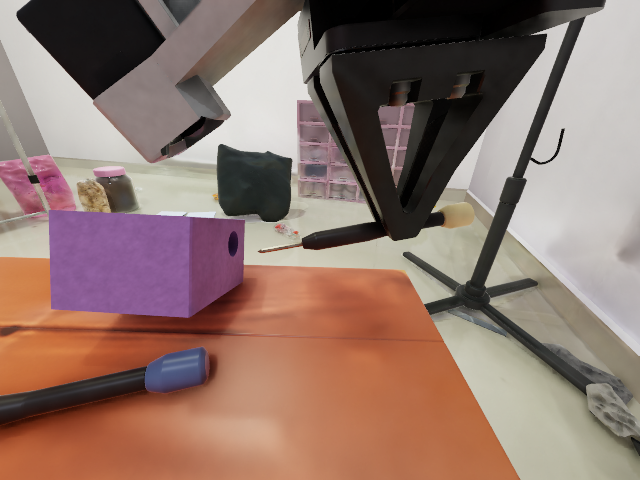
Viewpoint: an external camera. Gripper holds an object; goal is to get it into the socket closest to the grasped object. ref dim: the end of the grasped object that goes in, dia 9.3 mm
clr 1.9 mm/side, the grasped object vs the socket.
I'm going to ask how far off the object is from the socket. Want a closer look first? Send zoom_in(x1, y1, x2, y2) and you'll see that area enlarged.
zoom_in(180, 170, 320, 310)
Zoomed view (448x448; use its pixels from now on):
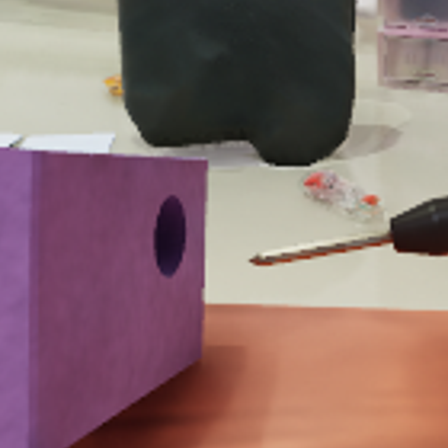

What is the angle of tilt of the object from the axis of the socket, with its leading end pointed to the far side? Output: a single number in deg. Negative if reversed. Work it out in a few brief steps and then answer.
If it were straight, the object would be seen about 74° from end-on
It's seen about 81° from end-on
Its rear end leans 81 - 74 = 7° to the far side, so its leading end points to the near side
So: -7

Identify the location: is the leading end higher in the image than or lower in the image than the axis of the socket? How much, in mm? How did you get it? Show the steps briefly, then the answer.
Leading end at [246, 262], socket at [171, 236]
Gap along the axis ≈ 14.1 mm
Pushed straight in, it lands at [154, 257]
Its miss has a component of 22.0 px toward the bottom of the picture
Scale that way ≈ 6.41 px/mm
Offset = 22.0 / 6.41 = 3.4 mm
So: Lower, 3.4 mm

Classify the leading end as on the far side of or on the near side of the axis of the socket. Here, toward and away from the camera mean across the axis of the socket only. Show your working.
Leading end at [246, 262], socket at [171, 236]
Gap along the axis ≈ 14.1 mm
Pushed straight in, it lands at [154, 257]
Its miss has a component of 15.1 px to the near side
Scale that way ≈ 2.51 px/mm
Offset = 15.1 / 2.51 = 6.0 mm
So: Near side

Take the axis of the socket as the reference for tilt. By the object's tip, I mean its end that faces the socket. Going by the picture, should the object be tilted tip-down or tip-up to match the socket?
tip-up
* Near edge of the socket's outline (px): [154, 234]
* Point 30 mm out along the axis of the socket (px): [357, 245]
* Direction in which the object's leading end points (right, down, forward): [-0.98, 0.18, -0.10]
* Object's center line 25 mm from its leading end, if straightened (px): [410, 270]
